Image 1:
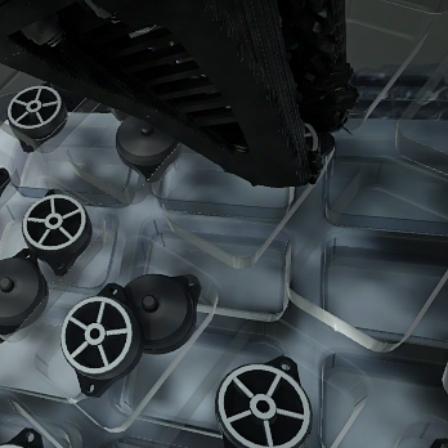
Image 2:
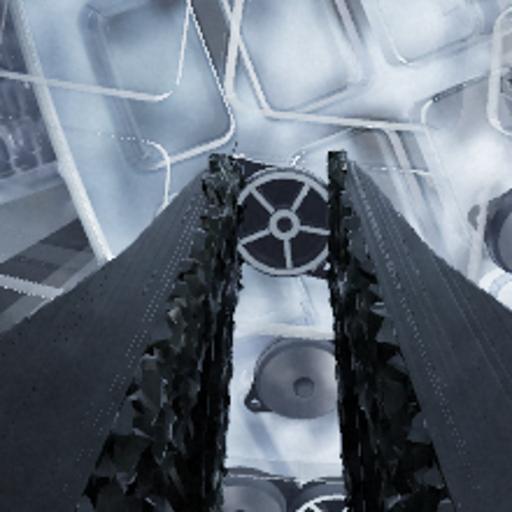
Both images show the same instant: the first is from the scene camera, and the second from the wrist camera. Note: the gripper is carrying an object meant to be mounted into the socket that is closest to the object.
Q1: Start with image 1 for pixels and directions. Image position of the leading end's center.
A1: [275, 155]

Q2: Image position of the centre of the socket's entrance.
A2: [247, 174]

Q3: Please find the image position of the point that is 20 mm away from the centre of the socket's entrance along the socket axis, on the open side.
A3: [248, 125]

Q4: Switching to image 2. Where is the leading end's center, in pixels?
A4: [284, 218]

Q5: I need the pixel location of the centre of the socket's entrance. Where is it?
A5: [326, 236]

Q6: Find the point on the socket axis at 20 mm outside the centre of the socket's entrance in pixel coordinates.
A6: [338, 267]

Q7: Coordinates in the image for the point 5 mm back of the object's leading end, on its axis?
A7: [284, 223]

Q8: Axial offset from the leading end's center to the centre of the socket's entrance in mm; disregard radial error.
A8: 1.2 mm

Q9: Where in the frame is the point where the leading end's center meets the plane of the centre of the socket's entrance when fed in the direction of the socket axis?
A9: [284, 216]

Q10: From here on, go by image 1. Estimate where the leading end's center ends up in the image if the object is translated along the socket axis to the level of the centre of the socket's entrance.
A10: [275, 158]

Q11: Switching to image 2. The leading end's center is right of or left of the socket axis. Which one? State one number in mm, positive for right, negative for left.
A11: -7.4

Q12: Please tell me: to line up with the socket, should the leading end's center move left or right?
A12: Right

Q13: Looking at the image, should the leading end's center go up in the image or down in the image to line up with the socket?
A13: Down

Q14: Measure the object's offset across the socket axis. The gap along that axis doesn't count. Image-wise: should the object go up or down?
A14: Down
